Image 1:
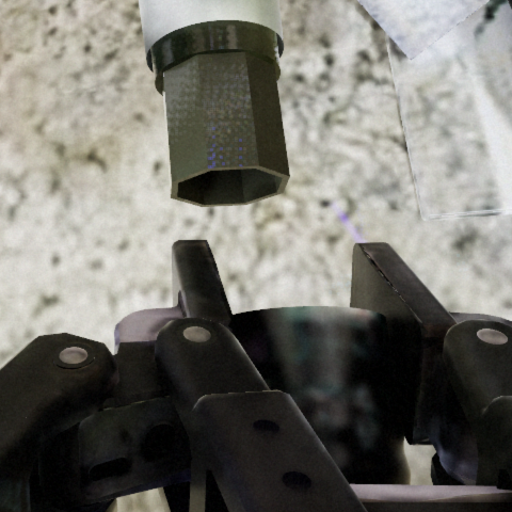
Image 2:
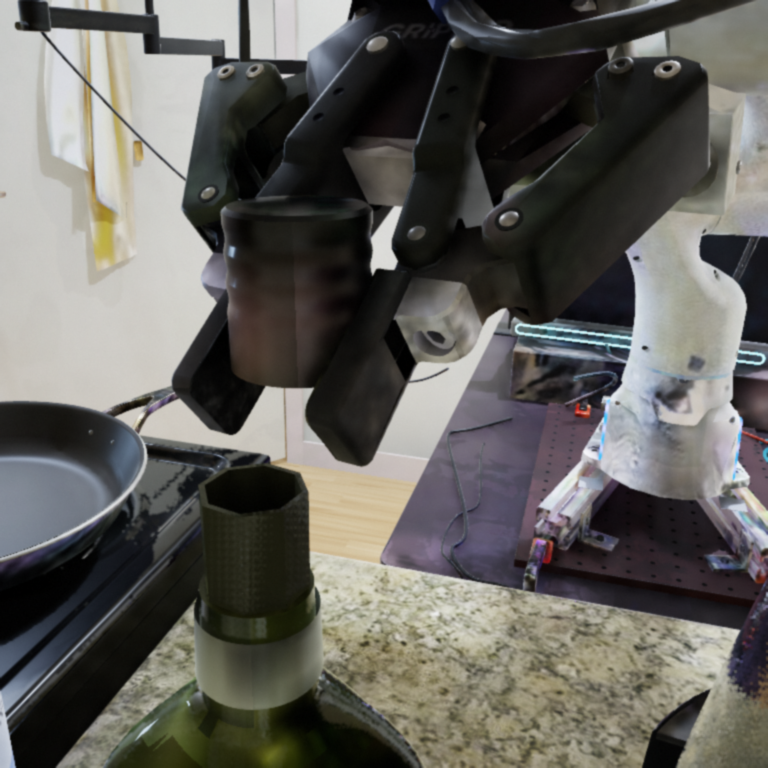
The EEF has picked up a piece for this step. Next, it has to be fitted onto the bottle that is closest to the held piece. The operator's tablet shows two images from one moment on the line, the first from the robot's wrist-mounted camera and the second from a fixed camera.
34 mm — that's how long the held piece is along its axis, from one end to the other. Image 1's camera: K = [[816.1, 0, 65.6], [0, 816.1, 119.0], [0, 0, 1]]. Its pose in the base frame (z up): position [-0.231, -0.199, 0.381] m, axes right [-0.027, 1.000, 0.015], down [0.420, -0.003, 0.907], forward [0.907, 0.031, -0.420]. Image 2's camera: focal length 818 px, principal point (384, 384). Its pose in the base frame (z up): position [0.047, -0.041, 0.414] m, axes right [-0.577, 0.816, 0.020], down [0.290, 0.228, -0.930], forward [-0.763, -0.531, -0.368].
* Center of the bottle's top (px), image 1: (228, 187)
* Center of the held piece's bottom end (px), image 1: (297, 323)
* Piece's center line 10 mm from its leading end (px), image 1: (303, 380)
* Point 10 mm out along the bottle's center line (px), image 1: (233, 234)
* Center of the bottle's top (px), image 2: (253, 488)
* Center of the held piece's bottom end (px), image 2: (302, 363)
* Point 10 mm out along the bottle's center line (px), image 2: (251, 449)
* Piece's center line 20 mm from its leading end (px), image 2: (299, 273)
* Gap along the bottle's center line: 30 mm
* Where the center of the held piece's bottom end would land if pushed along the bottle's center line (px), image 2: (304, 483)
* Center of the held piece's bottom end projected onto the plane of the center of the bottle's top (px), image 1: (277, 172)
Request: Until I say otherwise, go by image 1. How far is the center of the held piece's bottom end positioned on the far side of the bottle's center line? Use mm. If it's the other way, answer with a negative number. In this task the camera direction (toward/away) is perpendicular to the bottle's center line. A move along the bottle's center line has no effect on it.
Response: -6
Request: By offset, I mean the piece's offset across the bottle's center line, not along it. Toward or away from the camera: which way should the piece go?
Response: Away from the camera
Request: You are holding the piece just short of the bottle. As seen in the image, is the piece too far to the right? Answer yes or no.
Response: Yes
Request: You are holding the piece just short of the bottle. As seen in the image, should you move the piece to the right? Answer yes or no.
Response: No
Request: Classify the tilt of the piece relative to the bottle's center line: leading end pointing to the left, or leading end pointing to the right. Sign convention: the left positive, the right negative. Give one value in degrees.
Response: -1
